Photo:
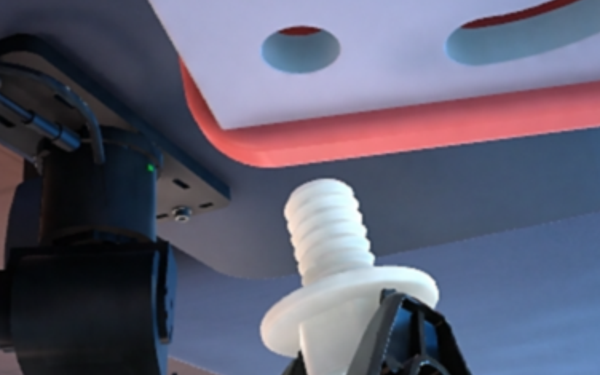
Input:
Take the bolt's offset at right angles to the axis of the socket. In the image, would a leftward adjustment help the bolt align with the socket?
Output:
Yes

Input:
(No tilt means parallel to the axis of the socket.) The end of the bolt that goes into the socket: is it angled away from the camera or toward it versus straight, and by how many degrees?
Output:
Away from the camera, 5°

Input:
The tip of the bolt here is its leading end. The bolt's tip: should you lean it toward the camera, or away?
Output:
toward

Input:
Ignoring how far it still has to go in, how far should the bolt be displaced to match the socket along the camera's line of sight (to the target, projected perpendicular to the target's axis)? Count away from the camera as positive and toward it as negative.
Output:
-8.8 mm

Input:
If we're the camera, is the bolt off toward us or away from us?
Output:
away from us

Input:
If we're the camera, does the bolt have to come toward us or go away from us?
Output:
toward us

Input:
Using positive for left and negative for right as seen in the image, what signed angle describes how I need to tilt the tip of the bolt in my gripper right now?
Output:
-9°
